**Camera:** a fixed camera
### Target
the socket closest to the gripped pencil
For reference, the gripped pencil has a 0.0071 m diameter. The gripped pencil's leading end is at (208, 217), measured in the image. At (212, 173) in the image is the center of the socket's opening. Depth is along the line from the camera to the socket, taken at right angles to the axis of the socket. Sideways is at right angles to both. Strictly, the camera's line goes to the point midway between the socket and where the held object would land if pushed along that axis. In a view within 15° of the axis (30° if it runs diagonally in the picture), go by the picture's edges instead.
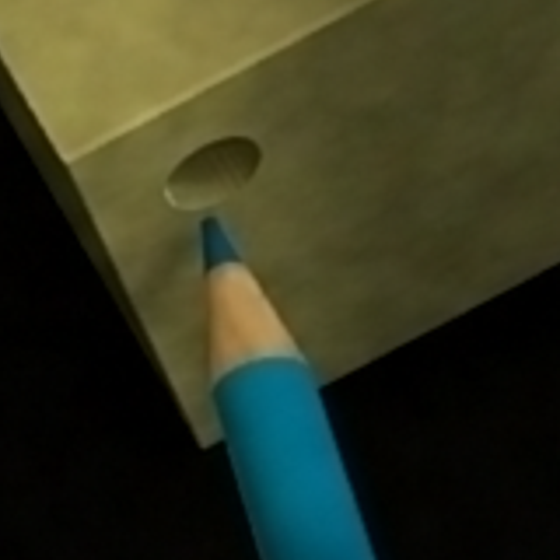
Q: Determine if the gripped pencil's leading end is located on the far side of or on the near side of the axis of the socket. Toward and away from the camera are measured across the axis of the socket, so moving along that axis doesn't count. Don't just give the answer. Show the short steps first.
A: Leading end at (208, 217), socket at (212, 173)
Gap along the axis ≈ 0.7 mm
Pushed straight in, it lands at (203, 210)
Its miss has a component of 26.7 px to the far side
Scale that way ≈ 7.33 px/mm
Offset = 26.7 / 7.33 = 3.6 mm
So: Far side
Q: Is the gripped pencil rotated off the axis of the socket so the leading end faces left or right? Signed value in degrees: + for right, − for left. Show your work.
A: Leading end at (208, 217)
20 mm back along its center line: (282, 450)
If it were straight, that would be at (341, 430)
The difference has a component of 60.9 px left
At about 14.64 px/mm, that's 60.9 / 14.64 = 4.2 mm
Its rear end leans asin(4.2 / 20) = 12° that way, so its leading end points right
So: +12
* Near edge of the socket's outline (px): (197, 148)
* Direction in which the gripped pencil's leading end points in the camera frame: [-0.11, -0.76, 0.64]
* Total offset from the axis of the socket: 4.2 mm
